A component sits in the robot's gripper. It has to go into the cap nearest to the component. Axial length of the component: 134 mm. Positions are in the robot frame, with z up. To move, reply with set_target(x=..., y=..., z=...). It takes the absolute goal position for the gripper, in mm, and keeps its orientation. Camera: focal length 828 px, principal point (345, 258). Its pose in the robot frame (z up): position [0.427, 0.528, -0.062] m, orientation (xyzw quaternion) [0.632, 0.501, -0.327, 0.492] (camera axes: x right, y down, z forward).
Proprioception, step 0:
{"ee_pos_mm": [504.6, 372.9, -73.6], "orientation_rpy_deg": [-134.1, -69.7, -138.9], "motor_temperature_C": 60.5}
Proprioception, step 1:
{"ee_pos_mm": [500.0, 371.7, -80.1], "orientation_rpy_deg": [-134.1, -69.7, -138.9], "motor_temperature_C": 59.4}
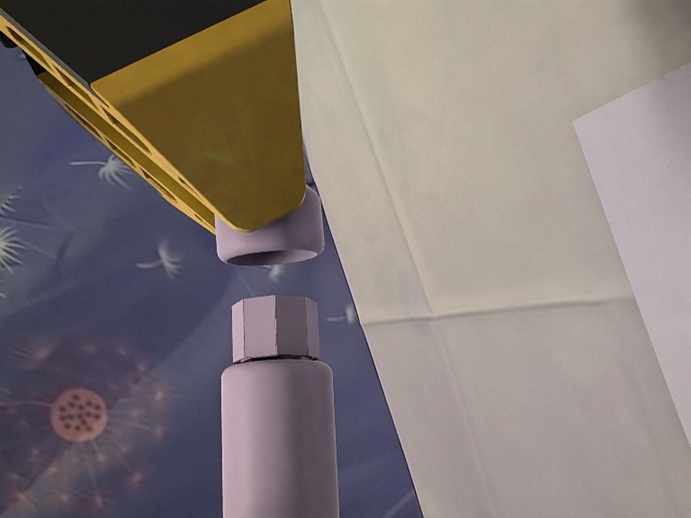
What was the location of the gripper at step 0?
[504.6, 372.9, -73.6]
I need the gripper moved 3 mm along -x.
set_target(x=497.0, y=371.7, z=-80.1)
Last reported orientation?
[-134.1, -69.7, -138.9]
